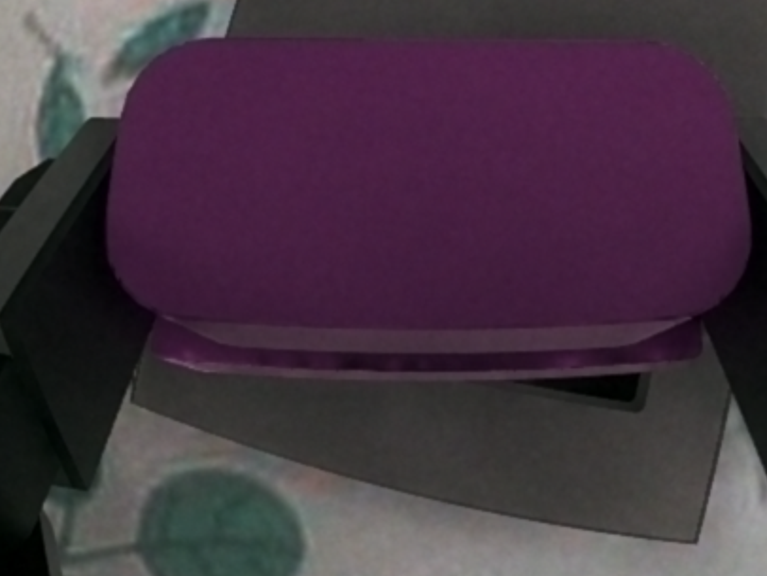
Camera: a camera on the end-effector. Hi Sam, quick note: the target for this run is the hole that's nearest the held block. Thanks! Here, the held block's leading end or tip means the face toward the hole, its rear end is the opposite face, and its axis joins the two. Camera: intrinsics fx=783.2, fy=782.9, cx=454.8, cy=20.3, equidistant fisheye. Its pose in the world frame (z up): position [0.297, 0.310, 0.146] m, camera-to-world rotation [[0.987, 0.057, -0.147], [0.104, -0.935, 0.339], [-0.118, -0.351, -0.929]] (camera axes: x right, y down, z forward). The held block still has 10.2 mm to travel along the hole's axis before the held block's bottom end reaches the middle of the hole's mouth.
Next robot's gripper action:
Tilt the held block's rear end 9 degrees left and 9 degrees down in the image, pivoting on its leading end. Twist it 13 degrees clockwise, as seen from its rear end. Move the held block 2.0 mm right and 1.0 mm up in the image. Then push it straight in.
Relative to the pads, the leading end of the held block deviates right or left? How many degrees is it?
left, 1 degree
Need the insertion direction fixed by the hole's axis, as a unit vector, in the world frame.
[0.00, 0.00, -1.00]
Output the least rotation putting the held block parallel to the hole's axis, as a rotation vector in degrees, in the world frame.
[10, -8, 0]
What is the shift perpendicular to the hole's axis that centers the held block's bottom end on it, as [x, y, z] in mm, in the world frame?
[1.9, 1.2, 0.0]
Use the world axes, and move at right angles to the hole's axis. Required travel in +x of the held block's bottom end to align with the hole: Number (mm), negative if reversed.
1.9
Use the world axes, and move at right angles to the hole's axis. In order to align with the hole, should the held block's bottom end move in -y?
no
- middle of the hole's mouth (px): [449, 263]
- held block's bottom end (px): [426, 266]
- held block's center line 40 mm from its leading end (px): [428, 178]
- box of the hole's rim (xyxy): [225, 114, 684, 414]
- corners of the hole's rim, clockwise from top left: [276, 114], [684, 190], [643, 414], [225, 317]
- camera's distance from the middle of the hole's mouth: 12.0 cm
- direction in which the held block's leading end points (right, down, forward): [-0.04, 0.49, 0.87]
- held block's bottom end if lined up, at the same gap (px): [440, 259]
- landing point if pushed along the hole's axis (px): [436, 269]
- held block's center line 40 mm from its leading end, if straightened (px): [357, 244]
